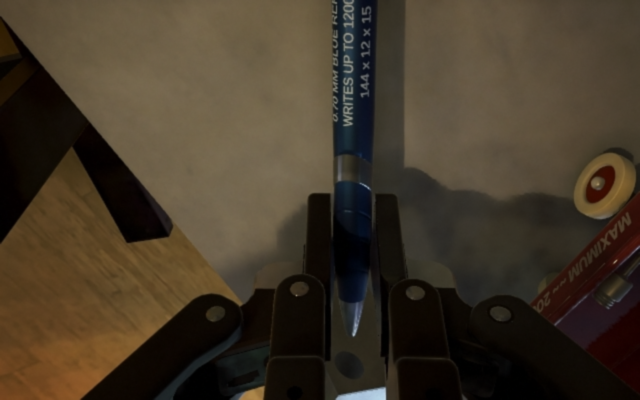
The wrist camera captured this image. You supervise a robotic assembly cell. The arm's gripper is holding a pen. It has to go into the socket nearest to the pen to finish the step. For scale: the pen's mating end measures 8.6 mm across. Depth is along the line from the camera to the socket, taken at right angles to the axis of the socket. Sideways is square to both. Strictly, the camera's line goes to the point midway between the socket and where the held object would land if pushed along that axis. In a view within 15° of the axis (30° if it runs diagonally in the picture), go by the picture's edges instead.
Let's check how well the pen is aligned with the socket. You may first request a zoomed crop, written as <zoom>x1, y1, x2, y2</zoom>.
<zoom>260, 210, 450, 400</zoom>
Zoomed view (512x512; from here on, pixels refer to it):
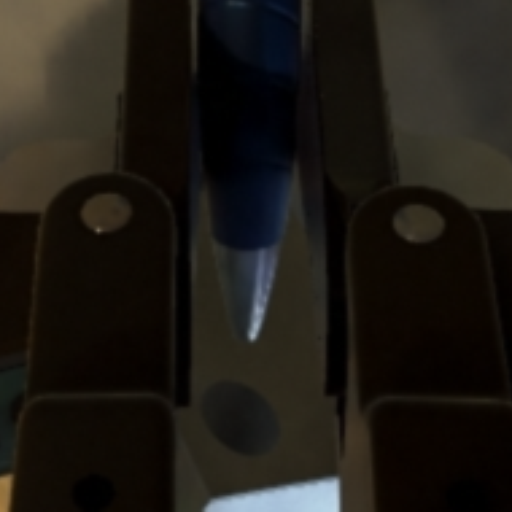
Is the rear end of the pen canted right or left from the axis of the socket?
Left
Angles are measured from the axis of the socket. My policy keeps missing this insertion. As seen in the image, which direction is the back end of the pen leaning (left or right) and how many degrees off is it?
Left, 26 degrees
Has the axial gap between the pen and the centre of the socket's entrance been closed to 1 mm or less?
No
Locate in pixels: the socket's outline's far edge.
(258, 392)
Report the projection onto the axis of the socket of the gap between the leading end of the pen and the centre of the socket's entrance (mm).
7.8 mm
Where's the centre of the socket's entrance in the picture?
(240, 417)
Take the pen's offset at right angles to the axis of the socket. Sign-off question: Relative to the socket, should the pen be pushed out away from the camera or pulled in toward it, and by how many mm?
In toward the camera, 3.1 mm
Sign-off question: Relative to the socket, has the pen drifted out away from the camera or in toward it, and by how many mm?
Out away from the camera, 3.1 mm
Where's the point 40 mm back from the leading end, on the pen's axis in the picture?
(249, 33)
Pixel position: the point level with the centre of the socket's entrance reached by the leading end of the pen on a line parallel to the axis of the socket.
(216, 376)
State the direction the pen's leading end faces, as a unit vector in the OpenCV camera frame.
[0.01, 0.89, 0.45]
